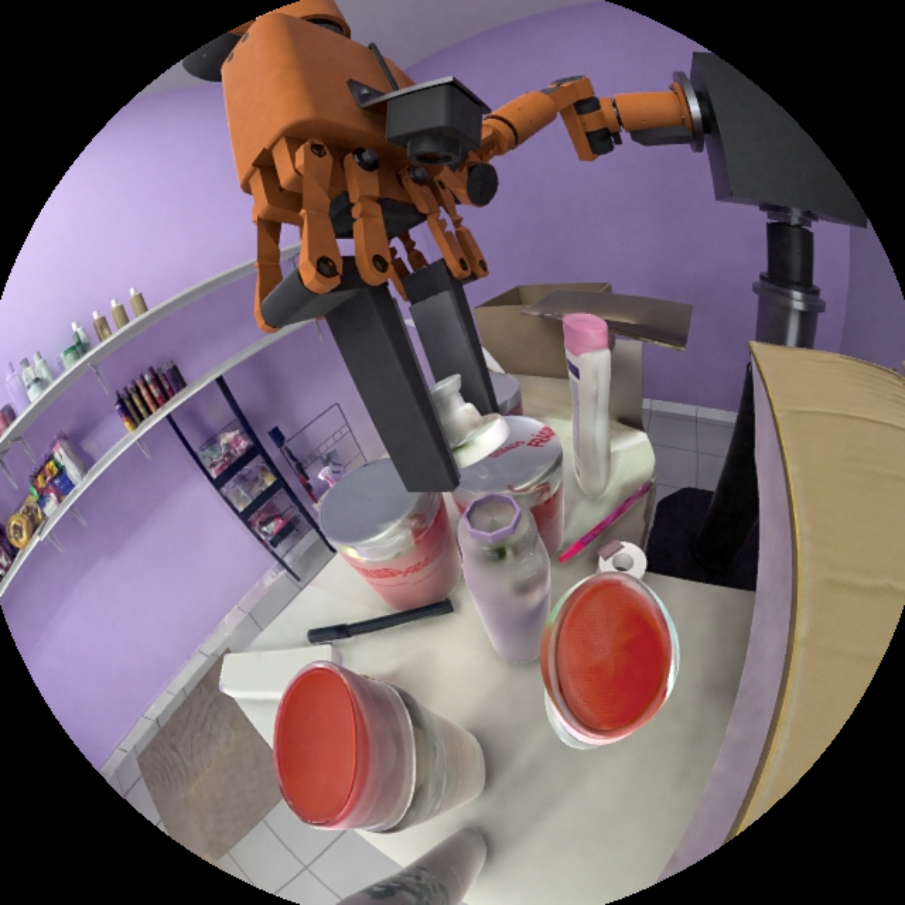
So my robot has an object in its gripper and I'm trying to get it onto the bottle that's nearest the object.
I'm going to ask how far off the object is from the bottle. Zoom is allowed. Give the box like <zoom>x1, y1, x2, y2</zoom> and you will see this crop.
<zoom>370, 330, 600, 560</zoom>
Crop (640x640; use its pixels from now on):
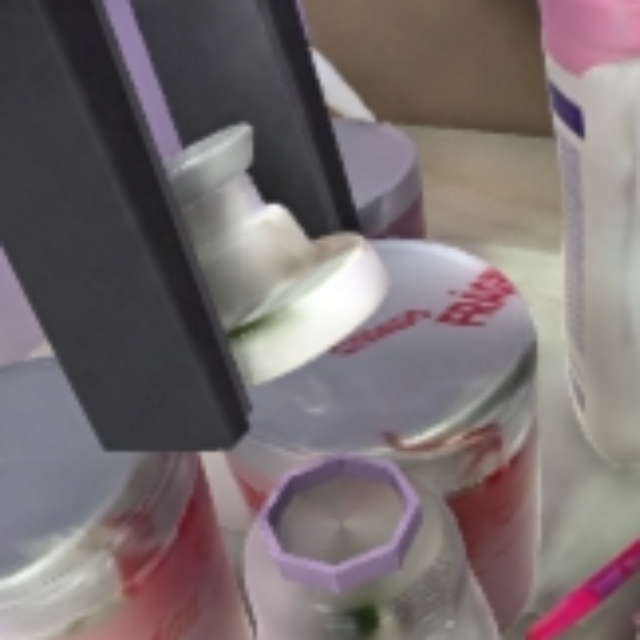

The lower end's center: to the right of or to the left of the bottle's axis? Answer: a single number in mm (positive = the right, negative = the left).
-0.2

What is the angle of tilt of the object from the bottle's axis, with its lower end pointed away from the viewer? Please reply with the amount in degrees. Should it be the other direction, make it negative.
-19

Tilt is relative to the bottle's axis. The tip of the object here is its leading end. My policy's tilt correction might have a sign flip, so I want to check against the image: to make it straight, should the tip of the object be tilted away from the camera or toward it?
The tip should be tilted away from the camera.

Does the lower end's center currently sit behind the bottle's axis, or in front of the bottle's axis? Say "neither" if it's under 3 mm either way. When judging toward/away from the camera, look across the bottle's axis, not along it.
neither

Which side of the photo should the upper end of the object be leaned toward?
The right.

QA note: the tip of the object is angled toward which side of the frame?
Right

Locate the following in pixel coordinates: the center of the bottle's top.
[337, 508]

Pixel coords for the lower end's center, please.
[289, 335]

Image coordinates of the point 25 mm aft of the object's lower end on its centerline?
[195, 175]

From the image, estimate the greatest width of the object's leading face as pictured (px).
231 px

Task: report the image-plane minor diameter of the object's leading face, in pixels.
63 px

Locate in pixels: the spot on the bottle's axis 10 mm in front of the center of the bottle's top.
[326, 465]

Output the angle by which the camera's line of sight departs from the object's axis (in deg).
74°

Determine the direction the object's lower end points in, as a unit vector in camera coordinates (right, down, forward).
[0.50, 0.83, 0.25]

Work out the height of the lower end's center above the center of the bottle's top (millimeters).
35.5 mm

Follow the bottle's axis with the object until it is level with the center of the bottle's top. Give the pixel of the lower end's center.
[336, 508]
